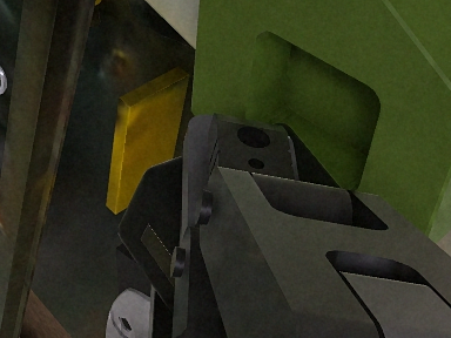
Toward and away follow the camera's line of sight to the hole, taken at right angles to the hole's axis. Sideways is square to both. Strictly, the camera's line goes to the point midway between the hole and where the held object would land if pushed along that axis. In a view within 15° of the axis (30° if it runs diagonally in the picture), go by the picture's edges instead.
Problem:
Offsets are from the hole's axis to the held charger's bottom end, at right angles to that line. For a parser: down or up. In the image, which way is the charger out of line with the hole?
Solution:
down

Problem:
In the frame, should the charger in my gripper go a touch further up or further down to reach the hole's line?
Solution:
up

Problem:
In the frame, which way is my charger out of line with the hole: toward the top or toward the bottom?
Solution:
bottom

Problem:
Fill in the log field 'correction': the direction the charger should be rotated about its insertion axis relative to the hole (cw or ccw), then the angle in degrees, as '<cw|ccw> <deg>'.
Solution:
ccw 16.4

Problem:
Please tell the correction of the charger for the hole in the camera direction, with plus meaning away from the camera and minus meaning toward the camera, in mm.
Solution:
-9.3 mm

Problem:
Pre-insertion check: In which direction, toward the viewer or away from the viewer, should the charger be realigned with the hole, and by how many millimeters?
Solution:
Toward the viewer, 9.3 mm

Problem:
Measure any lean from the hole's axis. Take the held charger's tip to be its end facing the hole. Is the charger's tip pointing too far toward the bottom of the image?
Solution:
Yes

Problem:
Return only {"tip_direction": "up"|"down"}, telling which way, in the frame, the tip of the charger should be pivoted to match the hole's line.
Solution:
{"tip_direction": "up"}
